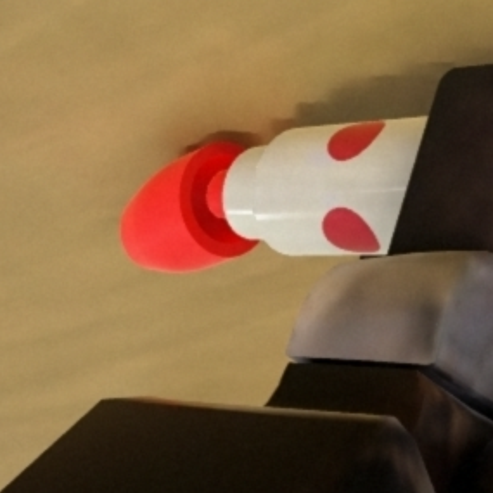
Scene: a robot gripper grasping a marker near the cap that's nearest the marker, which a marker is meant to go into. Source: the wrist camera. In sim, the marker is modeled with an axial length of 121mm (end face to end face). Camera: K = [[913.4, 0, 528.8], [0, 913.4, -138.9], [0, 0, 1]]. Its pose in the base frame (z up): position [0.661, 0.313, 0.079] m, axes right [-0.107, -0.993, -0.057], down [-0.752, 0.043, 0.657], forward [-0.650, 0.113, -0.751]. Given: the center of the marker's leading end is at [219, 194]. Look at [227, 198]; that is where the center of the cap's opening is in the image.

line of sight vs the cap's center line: 40°
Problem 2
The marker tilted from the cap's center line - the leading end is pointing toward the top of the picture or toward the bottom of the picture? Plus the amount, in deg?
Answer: up, 14°
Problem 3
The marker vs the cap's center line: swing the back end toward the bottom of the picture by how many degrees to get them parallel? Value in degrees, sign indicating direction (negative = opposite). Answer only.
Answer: -14
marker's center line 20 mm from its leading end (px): [321, 189]
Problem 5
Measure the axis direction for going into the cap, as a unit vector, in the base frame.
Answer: [-0.52, 0.85, 0.00]
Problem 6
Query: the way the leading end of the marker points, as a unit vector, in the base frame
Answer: [-0.35, 0.92, -0.16]
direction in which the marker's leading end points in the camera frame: [-0.87, 0.20, 0.46]
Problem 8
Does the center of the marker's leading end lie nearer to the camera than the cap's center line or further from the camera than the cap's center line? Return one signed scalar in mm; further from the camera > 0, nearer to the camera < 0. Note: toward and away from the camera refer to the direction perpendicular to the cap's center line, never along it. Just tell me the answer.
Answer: -4.6
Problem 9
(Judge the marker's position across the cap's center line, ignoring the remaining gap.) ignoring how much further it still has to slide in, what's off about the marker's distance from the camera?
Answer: it's too close
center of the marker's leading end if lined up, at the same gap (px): [244, 191]
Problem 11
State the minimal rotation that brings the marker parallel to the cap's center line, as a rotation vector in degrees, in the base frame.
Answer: [8, 5, 10]
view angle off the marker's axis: 43°
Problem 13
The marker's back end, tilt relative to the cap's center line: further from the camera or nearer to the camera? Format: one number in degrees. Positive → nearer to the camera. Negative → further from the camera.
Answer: -1
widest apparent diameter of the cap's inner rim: 89 px
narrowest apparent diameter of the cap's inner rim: 71 px
